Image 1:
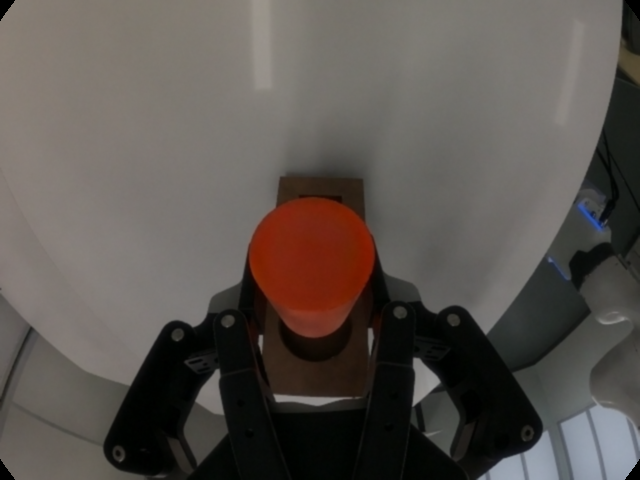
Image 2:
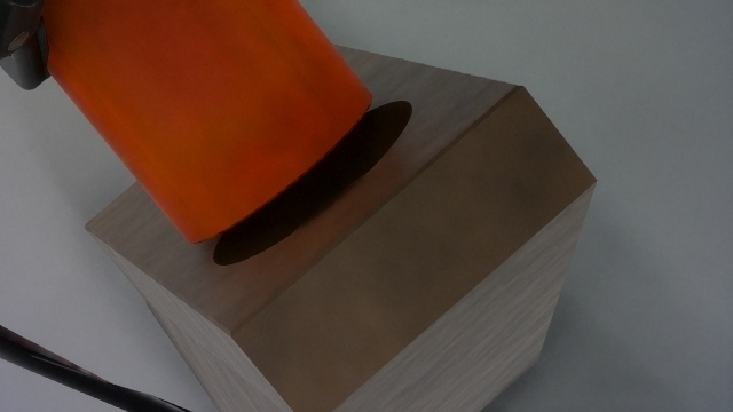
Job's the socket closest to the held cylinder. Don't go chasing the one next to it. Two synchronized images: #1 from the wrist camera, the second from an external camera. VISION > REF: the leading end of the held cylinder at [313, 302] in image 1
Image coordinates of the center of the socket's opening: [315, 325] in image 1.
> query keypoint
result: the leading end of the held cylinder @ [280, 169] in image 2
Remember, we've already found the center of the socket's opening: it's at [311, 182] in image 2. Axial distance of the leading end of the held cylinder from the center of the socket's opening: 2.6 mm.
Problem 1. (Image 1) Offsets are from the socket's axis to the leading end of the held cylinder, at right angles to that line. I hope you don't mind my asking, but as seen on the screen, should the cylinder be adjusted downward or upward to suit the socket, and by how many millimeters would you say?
Downward, 14.5 mm
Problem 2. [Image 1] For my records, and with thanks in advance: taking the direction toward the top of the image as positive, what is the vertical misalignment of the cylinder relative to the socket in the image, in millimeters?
+14.5 mm
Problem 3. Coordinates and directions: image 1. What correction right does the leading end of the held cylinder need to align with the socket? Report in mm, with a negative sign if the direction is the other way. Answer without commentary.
0.9
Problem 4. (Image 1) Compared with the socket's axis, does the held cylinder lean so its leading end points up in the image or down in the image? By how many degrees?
3 degrees down
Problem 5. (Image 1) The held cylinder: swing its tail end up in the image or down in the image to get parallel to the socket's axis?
Down
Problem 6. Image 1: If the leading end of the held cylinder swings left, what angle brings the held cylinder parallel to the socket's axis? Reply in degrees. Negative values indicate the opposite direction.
-1
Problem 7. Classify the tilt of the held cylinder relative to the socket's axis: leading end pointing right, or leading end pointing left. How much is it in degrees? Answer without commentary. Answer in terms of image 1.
1 degree left
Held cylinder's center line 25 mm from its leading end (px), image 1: [313, 291]
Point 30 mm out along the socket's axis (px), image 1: [314, 319]
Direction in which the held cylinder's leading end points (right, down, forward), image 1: [-0.01, 0.45, 0.89]
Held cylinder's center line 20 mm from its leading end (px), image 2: [215, 88]
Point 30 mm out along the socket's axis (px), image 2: [212, 59]
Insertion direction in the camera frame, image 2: [0.61, 0.75, 0.25]
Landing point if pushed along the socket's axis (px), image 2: [288, 179]
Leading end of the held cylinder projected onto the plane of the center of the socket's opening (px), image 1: [313, 302]
